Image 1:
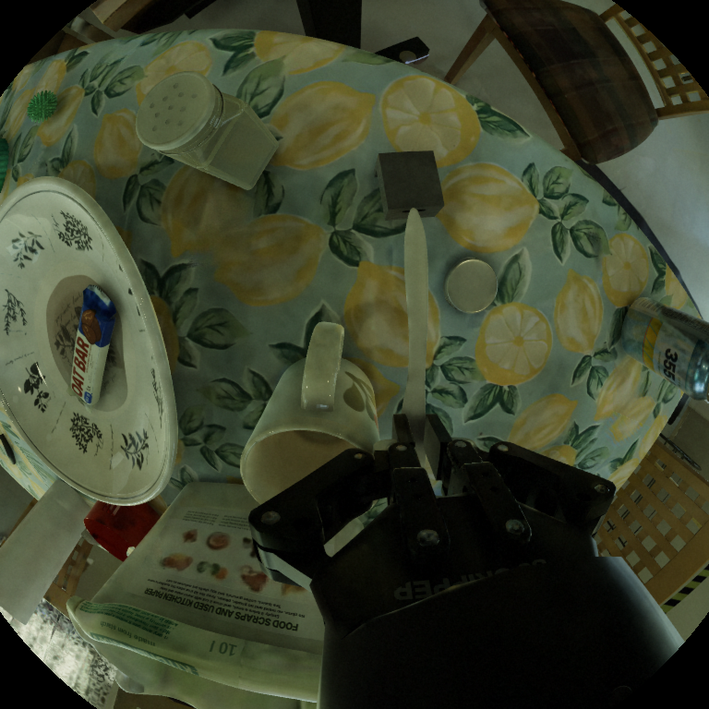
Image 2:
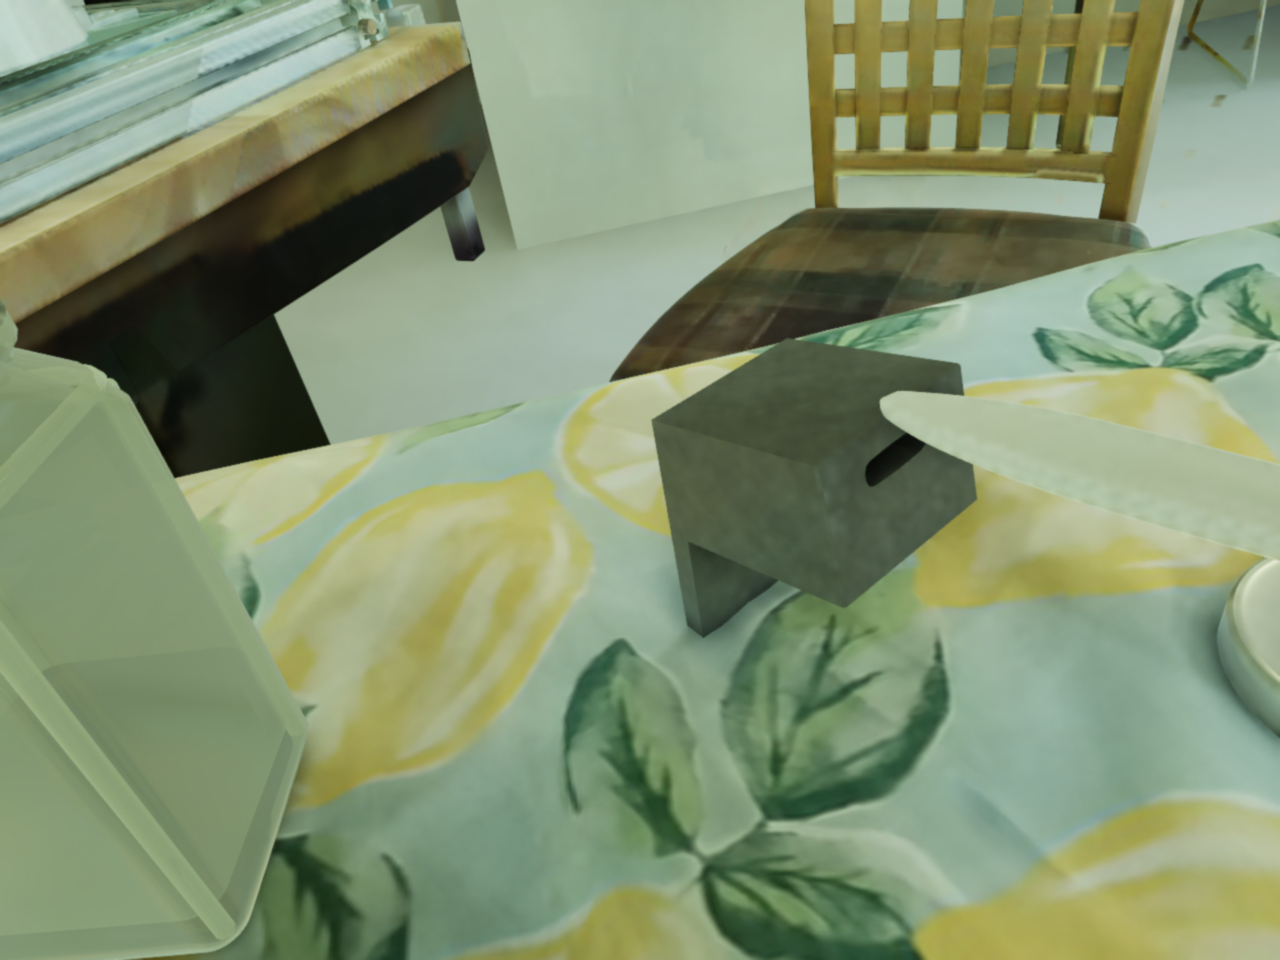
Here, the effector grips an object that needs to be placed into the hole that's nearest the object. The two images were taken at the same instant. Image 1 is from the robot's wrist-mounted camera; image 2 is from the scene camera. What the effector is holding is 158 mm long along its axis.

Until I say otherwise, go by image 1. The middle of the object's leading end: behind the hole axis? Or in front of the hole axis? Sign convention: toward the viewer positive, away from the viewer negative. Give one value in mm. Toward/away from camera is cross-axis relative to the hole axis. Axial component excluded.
9.9

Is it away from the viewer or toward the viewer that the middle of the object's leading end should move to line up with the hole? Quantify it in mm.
9.9 mm away

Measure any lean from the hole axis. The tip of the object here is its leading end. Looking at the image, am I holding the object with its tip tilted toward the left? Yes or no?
No

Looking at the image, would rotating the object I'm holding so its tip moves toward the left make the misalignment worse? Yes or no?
No
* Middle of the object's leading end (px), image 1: (413, 207)
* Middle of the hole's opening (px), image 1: (413, 210)
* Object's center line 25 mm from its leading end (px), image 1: (415, 254)
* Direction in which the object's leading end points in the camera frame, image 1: [-0.04, -0.98, -0.19]
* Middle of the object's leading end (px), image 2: (883, 401)
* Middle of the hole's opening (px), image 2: (896, 455)
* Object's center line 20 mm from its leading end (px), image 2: (1011, 438)
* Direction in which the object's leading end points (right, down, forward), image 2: [-0.53, -0.28, 0.80]
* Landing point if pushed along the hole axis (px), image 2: (876, 399)
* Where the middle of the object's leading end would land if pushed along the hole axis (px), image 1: (413, 206)

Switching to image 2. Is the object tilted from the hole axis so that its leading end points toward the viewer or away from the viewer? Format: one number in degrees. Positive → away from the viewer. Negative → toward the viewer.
4

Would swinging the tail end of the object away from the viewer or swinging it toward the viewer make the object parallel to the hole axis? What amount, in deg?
4° away
